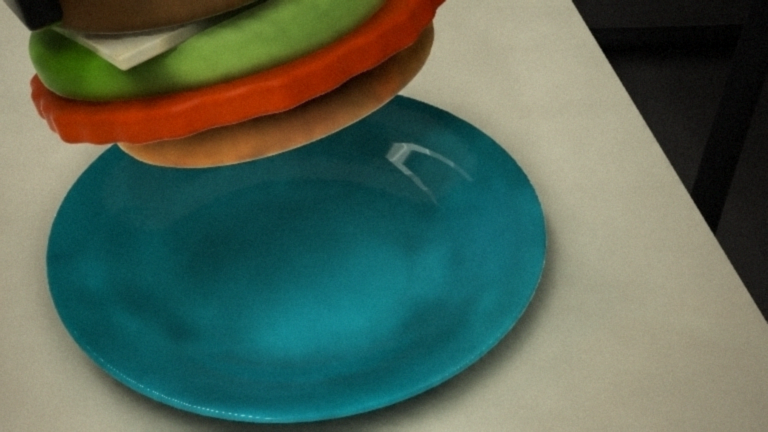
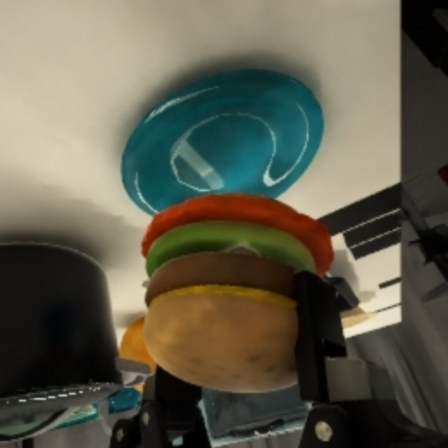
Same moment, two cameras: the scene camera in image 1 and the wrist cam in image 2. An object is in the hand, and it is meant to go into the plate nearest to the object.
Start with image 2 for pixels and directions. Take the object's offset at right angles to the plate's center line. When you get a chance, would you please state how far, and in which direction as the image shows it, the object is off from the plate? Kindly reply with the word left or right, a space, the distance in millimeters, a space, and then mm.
left 0.9 mm

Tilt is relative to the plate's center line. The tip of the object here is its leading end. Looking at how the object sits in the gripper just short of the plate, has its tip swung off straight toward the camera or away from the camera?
Its tip has swung 9° away from the camera.

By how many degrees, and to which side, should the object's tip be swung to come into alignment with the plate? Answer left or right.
18 degrees, left

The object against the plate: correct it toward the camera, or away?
toward the camera

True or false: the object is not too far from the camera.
False
